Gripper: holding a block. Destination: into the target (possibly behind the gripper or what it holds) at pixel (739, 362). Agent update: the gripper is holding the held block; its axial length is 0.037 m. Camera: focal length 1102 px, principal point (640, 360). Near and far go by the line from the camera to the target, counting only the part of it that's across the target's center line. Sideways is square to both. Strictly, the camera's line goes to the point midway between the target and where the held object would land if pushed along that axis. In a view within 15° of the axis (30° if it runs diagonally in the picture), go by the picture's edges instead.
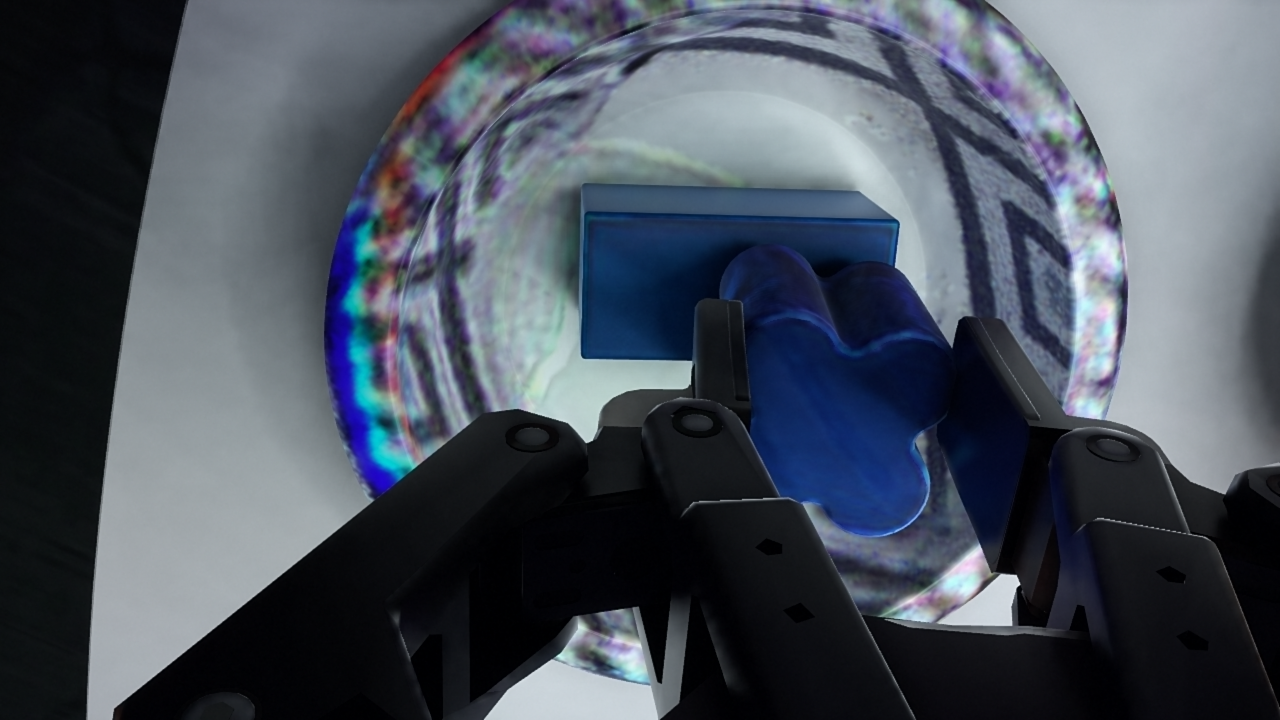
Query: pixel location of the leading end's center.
(805, 344)
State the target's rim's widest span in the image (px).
684 px
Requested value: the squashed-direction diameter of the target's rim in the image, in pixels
627 px
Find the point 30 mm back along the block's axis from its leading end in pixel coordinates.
(825, 413)
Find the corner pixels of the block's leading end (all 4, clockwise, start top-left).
(729, 234), (926, 268), (876, 445), (692, 415)
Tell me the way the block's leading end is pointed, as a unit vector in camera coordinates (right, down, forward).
[0.03, -0.38, 0.92]
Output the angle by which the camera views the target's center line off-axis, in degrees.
22°
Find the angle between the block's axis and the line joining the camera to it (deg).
23°
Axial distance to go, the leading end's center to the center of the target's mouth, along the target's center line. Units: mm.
3 mm
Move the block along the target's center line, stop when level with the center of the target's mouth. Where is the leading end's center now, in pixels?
(802, 339)
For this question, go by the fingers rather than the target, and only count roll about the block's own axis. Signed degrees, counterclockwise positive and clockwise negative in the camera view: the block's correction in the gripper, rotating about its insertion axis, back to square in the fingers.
6°
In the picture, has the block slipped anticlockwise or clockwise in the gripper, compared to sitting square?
clockwise
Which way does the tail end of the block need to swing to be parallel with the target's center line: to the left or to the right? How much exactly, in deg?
Right, 6°
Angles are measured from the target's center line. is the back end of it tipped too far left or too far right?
left
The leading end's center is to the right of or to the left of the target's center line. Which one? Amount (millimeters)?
Right, 12 mm
